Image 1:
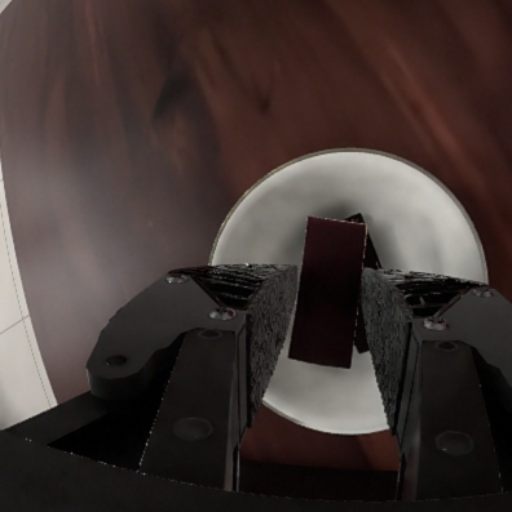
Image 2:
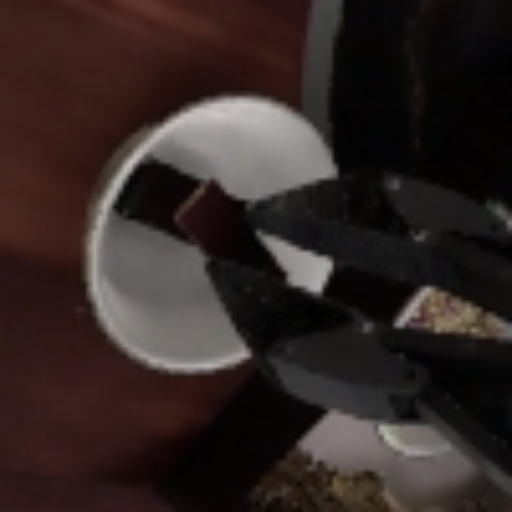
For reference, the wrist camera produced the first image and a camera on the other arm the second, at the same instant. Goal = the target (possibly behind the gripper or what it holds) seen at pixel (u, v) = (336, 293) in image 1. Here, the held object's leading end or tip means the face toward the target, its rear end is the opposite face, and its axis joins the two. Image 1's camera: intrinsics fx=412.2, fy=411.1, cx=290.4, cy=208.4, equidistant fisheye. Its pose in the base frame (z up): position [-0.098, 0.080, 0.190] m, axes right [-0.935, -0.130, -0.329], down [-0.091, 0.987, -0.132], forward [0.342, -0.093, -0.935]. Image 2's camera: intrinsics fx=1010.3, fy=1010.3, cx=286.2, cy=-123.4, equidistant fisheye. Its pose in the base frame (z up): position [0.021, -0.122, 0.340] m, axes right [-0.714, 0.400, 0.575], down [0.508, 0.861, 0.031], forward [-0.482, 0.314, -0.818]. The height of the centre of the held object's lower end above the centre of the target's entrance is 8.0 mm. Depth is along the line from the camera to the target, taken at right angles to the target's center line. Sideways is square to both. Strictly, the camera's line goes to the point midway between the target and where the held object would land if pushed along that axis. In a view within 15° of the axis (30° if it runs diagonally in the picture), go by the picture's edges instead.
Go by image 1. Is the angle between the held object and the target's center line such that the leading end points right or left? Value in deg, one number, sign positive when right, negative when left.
-14
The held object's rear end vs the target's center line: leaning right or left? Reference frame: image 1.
Right
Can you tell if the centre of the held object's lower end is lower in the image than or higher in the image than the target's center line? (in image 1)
Higher
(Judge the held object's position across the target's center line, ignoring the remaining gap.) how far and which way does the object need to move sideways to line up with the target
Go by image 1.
1.0 mm right
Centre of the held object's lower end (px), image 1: (328, 292)
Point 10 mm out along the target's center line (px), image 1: (330, 295)
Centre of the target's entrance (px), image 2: (223, 240)
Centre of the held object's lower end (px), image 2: (231, 247)
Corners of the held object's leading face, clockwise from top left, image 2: (211, 175), (286, 275), (252, 317), (173, 216)
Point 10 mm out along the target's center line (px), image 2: (238, 249)
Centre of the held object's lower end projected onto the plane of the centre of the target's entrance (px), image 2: (220, 240)
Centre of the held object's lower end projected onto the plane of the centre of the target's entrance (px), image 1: (334, 290)
